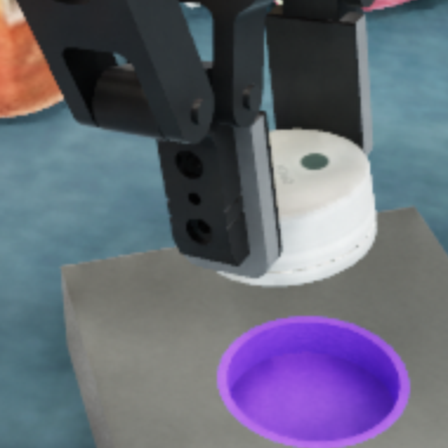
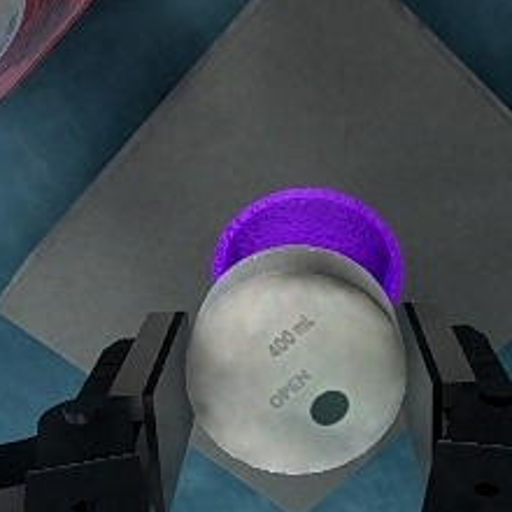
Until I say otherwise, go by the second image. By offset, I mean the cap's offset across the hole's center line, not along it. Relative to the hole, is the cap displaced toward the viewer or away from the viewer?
Toward the viewer
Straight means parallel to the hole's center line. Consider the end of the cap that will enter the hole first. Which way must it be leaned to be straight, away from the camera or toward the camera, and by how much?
Toward the camera, 10°
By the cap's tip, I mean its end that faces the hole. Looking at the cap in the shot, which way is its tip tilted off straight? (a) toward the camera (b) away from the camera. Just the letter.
b
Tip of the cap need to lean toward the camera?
Yes
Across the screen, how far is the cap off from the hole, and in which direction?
2 mm to the left
